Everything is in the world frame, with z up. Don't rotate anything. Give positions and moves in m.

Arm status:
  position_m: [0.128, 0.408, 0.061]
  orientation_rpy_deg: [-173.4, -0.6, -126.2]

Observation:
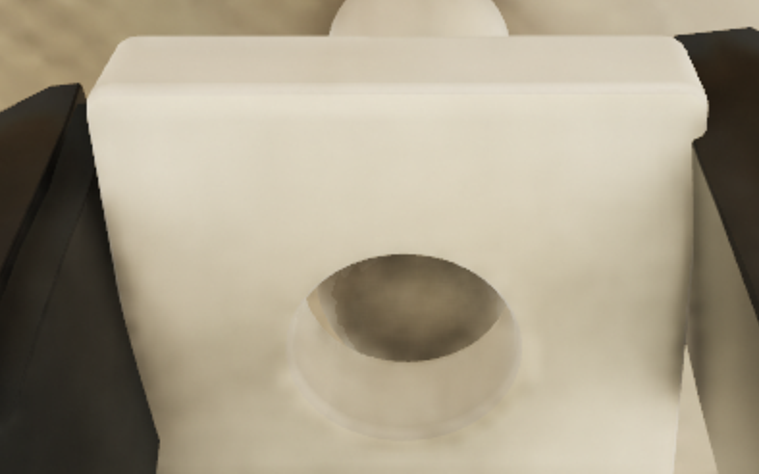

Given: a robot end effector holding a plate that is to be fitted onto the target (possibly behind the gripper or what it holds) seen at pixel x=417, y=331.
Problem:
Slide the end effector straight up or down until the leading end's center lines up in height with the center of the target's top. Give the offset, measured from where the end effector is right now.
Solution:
[0.000, 0.000, -0.004]

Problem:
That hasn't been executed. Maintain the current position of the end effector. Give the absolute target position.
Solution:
[0.128, 0.408, 0.061]
